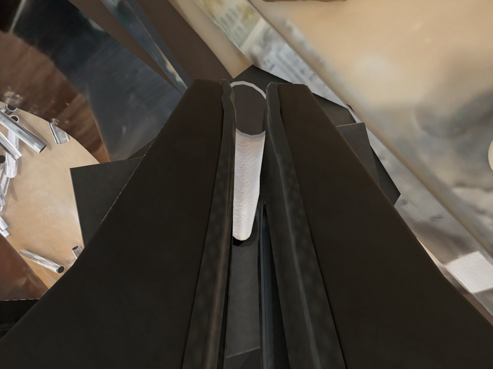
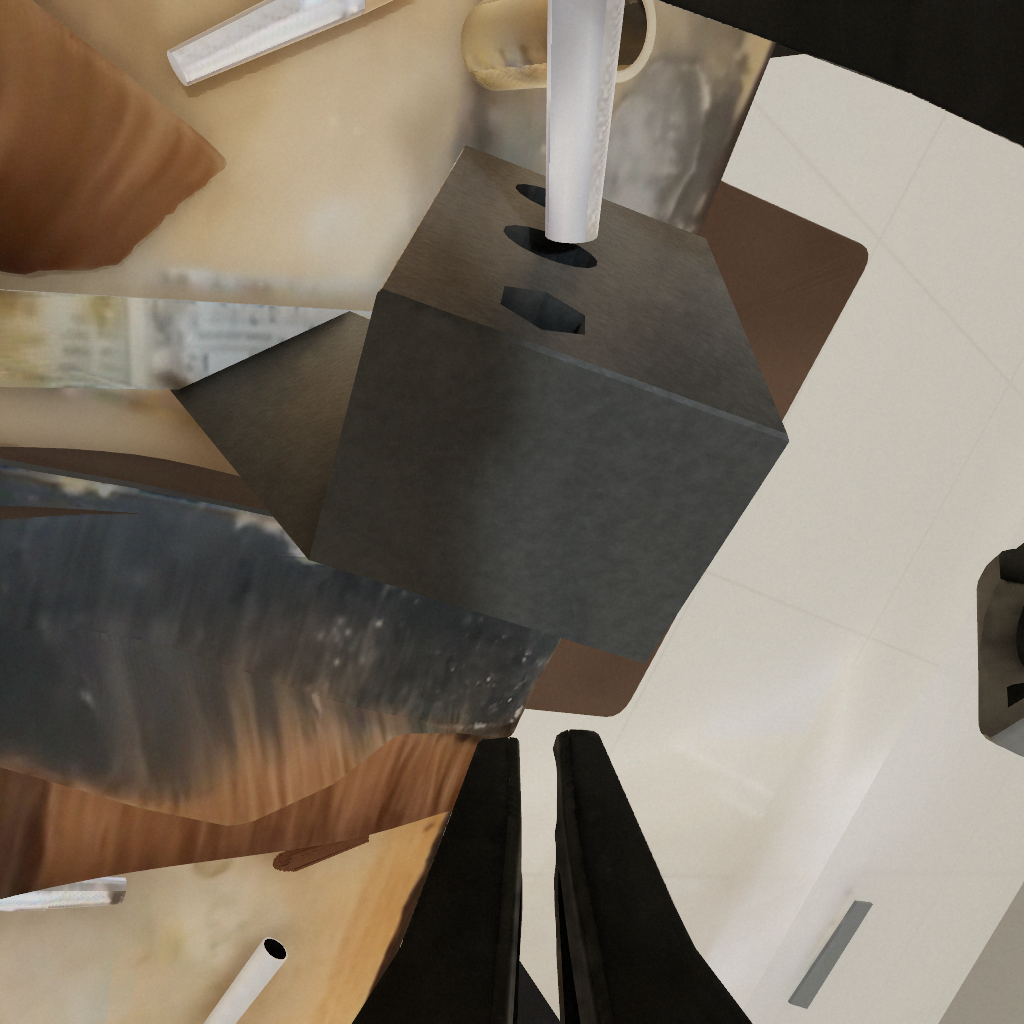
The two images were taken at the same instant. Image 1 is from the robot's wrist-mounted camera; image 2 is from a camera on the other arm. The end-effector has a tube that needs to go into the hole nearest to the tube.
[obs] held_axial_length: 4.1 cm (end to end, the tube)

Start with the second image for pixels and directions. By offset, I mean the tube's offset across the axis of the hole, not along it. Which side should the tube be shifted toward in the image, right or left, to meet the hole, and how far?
Left, 1.9 mm
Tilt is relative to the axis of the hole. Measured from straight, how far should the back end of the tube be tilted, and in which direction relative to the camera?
11°, away from the camera
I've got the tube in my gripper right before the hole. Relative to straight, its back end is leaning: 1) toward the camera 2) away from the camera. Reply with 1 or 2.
1
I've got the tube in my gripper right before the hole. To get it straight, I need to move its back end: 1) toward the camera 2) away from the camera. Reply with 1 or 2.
2
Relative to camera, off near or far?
Near
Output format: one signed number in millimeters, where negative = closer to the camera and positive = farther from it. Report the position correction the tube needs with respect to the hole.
0.9
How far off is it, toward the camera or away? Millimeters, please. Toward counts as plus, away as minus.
+0.9 mm
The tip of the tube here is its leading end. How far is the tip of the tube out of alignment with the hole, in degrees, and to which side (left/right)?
17 degrees, right
